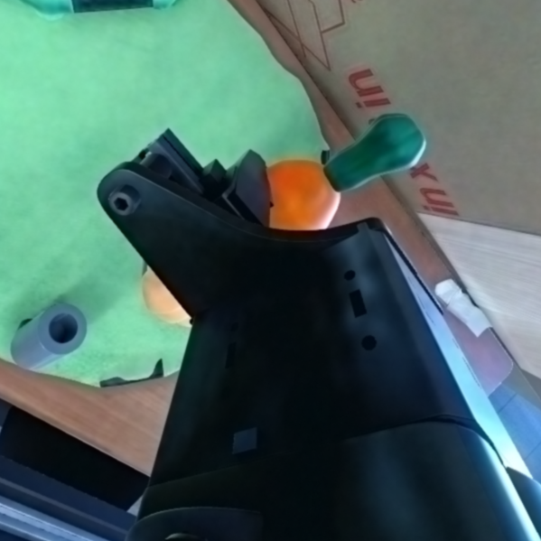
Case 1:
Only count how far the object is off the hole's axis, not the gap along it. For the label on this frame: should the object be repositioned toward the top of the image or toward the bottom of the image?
Top

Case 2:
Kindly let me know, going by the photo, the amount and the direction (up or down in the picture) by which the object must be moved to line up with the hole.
Up, 1 mm
